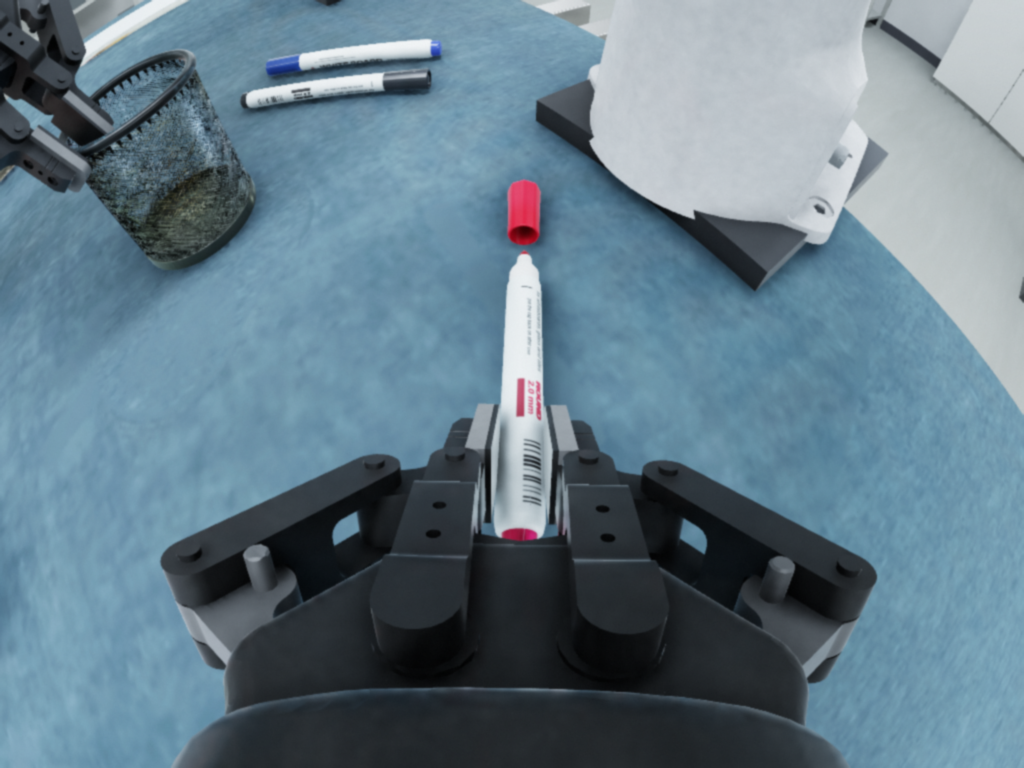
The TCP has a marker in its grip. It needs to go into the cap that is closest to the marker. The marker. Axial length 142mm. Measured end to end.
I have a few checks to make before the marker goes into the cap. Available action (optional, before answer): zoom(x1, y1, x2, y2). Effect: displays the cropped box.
zoom(440, 180, 580, 320)
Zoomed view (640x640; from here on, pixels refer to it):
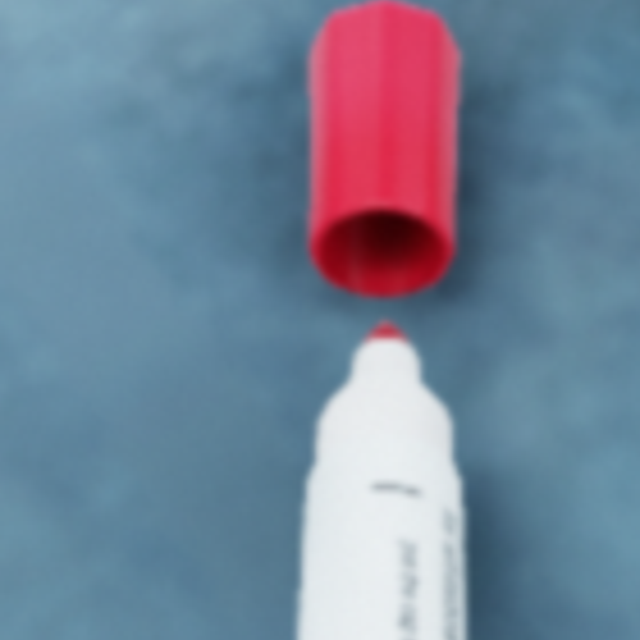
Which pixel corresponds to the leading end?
(386, 328)
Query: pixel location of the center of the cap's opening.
(381, 252)
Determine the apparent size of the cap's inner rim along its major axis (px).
125
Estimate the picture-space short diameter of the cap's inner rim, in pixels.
82
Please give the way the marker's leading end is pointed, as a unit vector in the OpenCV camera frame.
[0.03, -0.78, 0.63]
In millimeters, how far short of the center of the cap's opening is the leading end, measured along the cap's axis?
13.0 mm
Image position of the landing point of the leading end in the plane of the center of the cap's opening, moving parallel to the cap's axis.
(387, 234)
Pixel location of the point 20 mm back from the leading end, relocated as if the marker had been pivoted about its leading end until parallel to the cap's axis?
(384, 486)
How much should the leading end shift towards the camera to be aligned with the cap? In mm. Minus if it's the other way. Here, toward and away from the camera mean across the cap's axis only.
-3.0
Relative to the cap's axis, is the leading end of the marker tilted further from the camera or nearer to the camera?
Further
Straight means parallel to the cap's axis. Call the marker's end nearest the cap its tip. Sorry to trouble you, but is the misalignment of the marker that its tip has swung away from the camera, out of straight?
Yes
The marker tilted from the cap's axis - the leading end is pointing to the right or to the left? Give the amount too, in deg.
0 degrees
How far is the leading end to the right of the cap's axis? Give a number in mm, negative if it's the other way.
0.6
